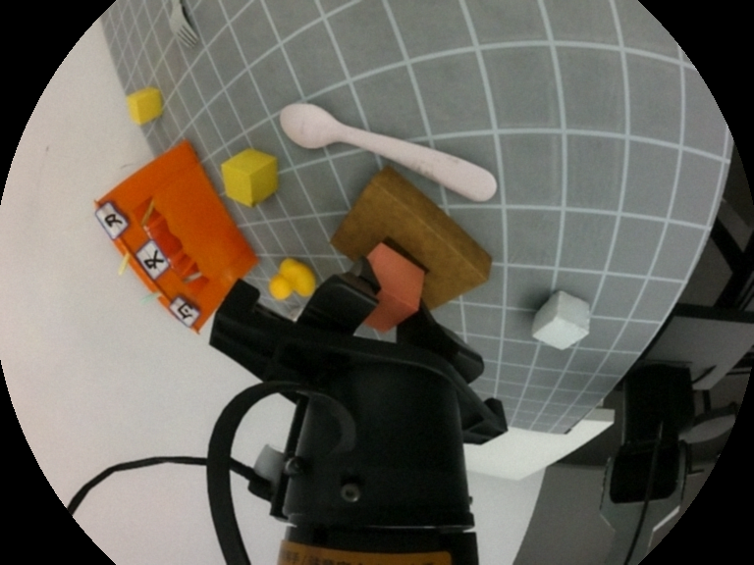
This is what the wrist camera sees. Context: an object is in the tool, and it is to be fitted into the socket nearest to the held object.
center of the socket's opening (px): (395, 265)
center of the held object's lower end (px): (387, 271)
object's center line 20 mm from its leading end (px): (382, 292)
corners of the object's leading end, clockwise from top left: (380, 241), (424, 271), (393, 296), (352, 271)
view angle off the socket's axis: 49°
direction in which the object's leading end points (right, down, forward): [0.19, -0.71, 0.68]
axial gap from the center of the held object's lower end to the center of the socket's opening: 12.7 mm
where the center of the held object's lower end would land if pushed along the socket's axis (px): (394, 259)
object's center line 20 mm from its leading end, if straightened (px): (375, 292)
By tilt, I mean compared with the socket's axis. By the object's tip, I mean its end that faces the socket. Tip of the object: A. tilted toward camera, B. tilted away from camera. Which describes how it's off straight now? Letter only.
B
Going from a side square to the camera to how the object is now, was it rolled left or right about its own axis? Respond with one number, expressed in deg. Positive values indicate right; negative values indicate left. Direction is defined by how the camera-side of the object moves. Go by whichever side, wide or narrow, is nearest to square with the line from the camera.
+26
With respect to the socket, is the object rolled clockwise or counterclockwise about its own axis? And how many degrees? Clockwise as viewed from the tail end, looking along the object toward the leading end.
2° clockwise
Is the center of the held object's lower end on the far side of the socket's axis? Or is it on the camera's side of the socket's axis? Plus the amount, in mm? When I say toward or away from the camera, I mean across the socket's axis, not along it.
5.6 mm to the camera's side
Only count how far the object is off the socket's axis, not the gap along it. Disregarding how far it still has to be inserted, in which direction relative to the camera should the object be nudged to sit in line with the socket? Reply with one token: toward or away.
away
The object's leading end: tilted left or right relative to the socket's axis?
left
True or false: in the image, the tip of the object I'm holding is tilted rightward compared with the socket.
False
